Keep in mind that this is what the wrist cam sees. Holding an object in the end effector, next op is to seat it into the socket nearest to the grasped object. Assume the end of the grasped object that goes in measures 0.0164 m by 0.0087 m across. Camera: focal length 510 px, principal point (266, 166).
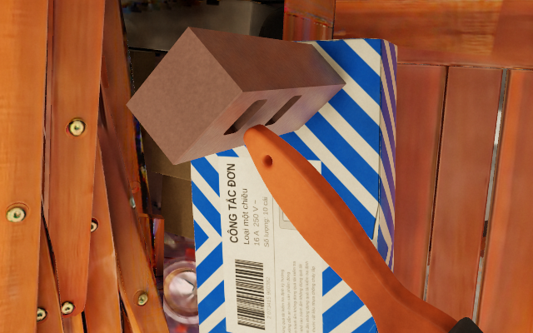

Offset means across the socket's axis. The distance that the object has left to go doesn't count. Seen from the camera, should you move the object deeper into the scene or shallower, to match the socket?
Shallower
